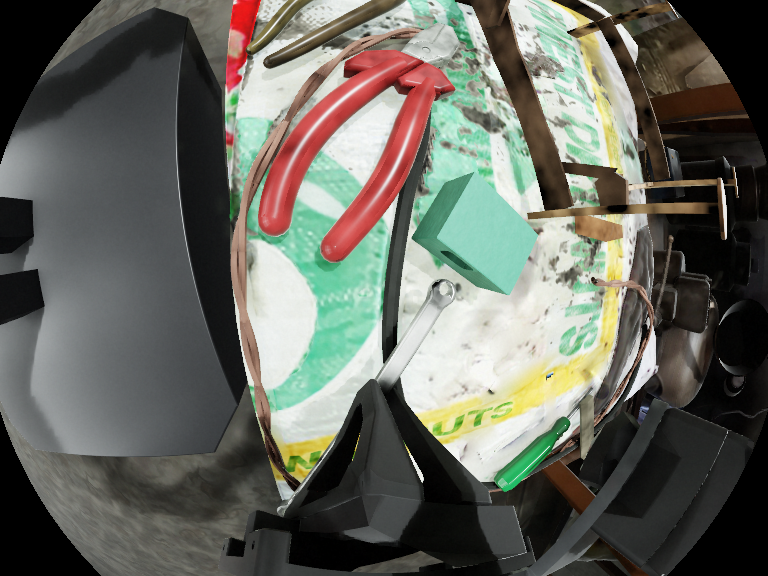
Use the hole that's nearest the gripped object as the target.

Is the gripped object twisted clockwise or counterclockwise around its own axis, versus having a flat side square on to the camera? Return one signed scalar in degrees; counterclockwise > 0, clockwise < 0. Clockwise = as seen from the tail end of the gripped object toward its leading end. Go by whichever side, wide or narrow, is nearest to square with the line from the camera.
-15
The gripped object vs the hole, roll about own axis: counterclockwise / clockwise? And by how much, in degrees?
counterclockwise, 15°
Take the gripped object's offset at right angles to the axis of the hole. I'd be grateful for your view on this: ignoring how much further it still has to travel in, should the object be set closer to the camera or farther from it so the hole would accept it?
farther
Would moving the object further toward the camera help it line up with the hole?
No
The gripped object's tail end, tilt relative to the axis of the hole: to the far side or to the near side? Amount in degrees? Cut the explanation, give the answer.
far side, 2°
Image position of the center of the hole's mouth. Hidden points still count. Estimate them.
(456, 260)
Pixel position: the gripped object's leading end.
(448, 280)
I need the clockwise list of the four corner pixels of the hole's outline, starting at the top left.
(437, 250), (450, 251), (475, 271), (462, 268)
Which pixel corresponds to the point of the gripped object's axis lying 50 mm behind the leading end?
(396, 363)
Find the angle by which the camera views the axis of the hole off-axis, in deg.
77°
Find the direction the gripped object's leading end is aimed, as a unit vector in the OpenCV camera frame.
[0.53, -0.85, -0.02]
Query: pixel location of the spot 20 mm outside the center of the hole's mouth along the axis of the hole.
(438, 292)
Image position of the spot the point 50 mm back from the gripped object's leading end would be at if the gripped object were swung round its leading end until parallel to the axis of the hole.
(398, 364)
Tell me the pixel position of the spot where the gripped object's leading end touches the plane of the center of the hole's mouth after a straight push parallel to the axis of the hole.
(461, 259)
